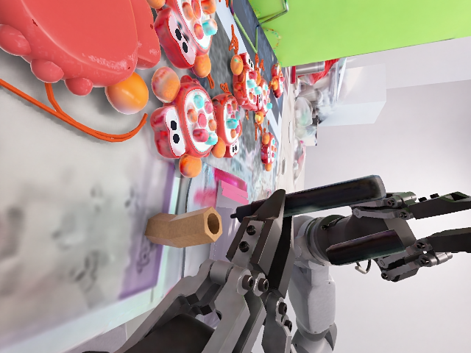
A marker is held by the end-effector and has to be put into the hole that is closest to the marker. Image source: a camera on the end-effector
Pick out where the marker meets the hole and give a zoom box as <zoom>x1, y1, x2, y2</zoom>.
<zoom>140, 130, 310, 300</zoom>
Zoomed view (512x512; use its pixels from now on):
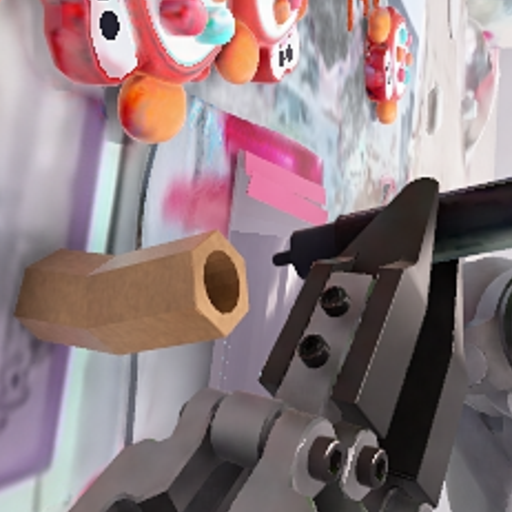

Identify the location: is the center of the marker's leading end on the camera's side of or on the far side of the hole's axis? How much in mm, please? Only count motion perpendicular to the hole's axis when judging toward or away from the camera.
camera's side, 10.6 mm

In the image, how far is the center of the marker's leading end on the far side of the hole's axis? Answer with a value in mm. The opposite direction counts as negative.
-10.6

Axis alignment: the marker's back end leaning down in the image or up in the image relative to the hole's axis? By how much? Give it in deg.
down, 1°
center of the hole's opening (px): (222, 281)
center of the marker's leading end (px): (272, 261)
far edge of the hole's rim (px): (239, 277)
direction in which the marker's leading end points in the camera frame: [-0.87, 0.26, 0.41]
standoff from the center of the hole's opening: 23.4 mm
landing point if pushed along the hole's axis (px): (199, 277)
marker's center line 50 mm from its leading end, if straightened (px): (461, 218)
